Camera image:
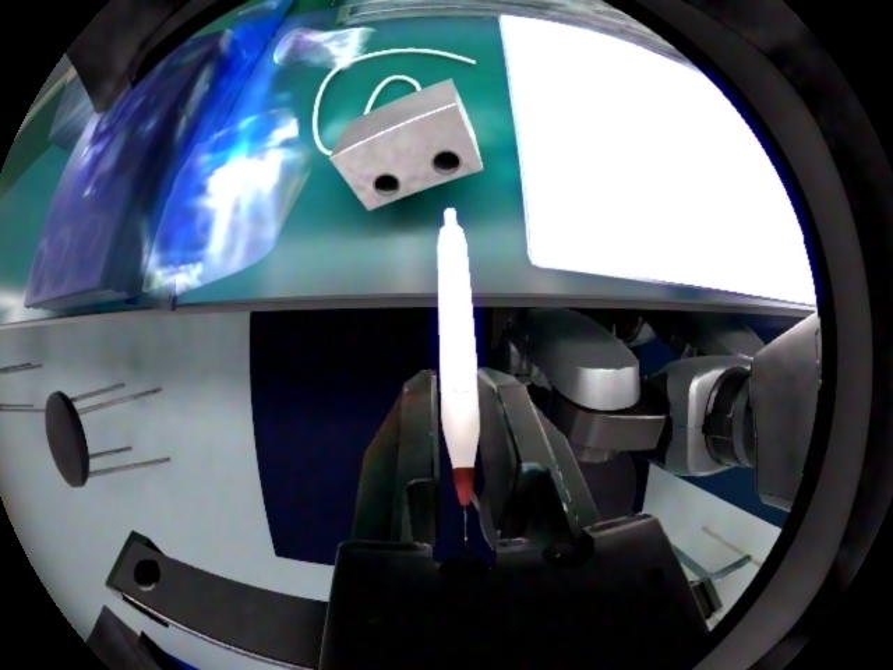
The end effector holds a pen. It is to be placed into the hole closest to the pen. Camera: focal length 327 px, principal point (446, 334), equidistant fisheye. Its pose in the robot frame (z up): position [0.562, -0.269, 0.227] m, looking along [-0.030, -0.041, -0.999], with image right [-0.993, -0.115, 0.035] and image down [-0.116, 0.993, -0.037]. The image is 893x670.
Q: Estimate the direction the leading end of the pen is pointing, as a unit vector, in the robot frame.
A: [0.12, -0.89, -0.45]
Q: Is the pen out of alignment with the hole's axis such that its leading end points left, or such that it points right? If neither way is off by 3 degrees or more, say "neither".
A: neither
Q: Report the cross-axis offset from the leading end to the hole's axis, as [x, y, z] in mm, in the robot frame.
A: [1.0, -2.6, 5.0]
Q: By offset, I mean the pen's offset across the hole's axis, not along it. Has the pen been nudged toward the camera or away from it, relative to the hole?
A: Away from it
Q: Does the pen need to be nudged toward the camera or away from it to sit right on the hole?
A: Toward it
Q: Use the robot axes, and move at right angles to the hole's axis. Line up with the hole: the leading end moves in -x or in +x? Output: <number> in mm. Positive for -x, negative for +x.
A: -1
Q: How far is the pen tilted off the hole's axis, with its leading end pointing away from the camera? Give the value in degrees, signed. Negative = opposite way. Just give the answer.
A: -2.3
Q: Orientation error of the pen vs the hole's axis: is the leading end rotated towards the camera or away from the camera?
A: towards
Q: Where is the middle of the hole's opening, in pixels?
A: (446, 162)
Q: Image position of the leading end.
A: (450, 212)
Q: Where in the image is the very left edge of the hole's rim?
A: (433, 163)
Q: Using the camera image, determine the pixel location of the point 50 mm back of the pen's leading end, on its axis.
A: (454, 301)
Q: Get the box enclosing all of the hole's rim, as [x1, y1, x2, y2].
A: [433, 151, 459, 173]
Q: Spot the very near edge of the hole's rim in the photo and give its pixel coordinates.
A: (445, 151)
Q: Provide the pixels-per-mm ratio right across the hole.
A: 1.9
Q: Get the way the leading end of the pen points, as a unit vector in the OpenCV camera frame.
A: [-0.03, -0.88, 0.48]
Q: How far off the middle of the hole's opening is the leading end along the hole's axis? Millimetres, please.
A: 37 mm
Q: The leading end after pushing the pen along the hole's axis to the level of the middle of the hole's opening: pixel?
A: (447, 171)
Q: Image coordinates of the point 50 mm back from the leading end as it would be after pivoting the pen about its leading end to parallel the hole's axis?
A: (455, 298)
